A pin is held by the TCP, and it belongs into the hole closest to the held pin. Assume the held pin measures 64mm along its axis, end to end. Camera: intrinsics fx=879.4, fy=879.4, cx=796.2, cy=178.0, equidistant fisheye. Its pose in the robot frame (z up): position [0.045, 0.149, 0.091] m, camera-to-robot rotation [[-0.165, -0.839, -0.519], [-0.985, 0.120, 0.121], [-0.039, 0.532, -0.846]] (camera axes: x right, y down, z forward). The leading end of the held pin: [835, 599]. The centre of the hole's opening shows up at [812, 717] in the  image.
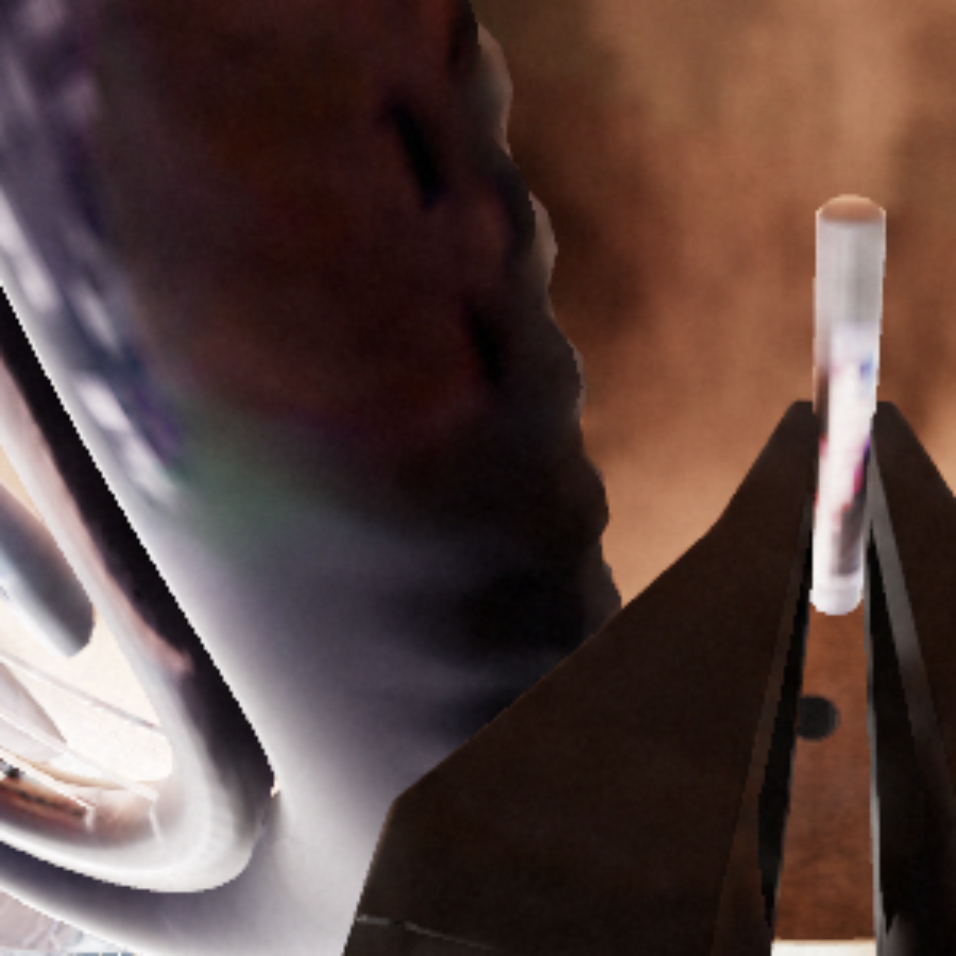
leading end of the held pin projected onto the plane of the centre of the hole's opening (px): [828, 672]
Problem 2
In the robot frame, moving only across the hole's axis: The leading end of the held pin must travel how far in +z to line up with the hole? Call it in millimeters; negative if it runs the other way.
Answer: 8.7
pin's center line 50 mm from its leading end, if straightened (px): [855, 356]
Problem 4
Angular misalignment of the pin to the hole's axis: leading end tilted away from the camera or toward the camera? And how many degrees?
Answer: toward, 8°
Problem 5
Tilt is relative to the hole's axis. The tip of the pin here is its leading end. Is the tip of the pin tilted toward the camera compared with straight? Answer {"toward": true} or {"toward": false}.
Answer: {"toward": true}
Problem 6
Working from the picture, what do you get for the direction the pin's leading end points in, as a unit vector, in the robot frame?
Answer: [-0.98, 0.16, 0.13]
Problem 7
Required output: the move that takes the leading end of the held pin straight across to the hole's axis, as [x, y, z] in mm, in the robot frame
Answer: [0.4, 2.5, 8.7]
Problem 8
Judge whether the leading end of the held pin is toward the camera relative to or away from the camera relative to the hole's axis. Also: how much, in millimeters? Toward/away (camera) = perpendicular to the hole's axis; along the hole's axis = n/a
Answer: away, 8.8 mm
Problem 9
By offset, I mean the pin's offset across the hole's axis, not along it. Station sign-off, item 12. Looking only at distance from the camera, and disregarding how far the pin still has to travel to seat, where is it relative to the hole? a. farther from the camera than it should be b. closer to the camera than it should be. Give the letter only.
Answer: a
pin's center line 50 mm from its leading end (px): [847, 318]
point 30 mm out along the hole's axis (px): [817, 635]
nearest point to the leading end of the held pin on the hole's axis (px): [816, 650]
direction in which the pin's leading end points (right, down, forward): [0.00, 0.91, 0.42]
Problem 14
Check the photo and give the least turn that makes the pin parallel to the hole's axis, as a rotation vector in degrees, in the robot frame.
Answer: [-1, -7, -1]
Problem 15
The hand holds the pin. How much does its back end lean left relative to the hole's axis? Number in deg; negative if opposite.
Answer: 1
